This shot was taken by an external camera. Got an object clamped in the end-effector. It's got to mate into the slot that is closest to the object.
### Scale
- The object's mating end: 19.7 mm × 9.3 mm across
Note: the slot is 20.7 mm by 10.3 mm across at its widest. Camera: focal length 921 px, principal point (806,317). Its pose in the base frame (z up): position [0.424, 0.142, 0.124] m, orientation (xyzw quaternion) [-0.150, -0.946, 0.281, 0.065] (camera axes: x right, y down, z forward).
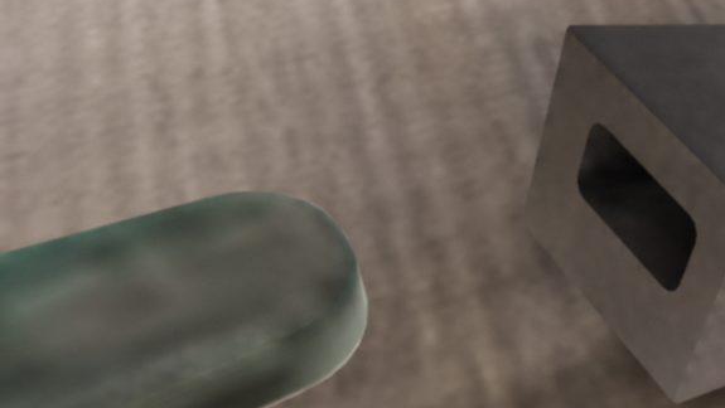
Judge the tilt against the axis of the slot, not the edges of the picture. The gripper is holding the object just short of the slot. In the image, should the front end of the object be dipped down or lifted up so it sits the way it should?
down
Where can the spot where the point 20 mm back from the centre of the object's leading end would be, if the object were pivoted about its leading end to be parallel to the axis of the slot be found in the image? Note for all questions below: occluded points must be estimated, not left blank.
(72,305)
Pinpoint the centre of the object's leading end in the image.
(351,256)
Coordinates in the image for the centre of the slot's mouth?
(633,206)
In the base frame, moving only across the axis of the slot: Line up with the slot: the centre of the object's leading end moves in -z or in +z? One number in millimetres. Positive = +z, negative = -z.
0.1
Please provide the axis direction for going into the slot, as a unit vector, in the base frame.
[-0.84, -0.32, -0.43]
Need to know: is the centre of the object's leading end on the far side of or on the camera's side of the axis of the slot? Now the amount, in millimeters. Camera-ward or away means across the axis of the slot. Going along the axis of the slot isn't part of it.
Far side, 0.1 mm
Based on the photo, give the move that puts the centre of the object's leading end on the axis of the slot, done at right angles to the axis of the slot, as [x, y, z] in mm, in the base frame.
[-0.1, 0.0, 0.1]
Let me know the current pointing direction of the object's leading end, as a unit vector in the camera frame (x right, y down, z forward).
[0.74, -0.40, 0.53]
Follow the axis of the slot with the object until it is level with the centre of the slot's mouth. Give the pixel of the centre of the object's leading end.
(632,207)
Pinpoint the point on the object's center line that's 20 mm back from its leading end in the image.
(89,351)
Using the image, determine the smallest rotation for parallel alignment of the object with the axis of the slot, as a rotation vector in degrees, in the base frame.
[5, -13, 0]
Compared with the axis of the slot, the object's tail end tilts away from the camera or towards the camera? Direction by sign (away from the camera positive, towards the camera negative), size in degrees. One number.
9.7
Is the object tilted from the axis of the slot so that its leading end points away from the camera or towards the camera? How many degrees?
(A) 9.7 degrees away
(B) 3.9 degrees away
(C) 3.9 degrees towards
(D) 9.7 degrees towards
D
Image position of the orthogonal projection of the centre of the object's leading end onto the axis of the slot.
(352,255)
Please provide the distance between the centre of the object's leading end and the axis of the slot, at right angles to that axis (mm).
0.1 mm
